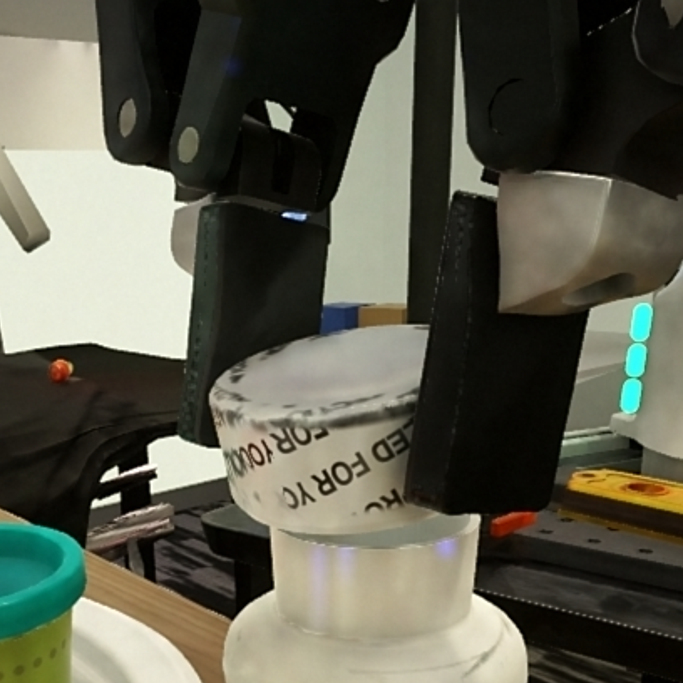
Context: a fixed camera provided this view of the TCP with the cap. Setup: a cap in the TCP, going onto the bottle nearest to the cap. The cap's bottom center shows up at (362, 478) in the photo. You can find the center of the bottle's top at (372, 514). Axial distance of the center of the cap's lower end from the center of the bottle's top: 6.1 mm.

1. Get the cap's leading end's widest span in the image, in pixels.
266
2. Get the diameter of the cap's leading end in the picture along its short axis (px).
106
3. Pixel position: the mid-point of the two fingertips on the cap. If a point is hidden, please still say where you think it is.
(345, 483)
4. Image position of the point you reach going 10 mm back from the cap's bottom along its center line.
(353, 414)
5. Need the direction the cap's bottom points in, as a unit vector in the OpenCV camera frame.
[0.20, 0.89, 0.42]
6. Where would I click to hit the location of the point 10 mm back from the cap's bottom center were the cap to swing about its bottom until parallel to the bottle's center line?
(362, 411)
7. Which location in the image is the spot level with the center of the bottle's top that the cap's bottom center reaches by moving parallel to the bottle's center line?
(362, 518)
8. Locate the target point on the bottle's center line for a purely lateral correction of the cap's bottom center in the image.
(373, 475)
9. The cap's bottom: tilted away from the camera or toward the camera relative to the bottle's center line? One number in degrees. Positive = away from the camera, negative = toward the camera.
9
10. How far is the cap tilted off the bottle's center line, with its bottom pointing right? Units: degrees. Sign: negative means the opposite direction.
7
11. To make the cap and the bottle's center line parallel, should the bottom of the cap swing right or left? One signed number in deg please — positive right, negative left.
-7
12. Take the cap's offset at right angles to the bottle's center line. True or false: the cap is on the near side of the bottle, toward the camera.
True
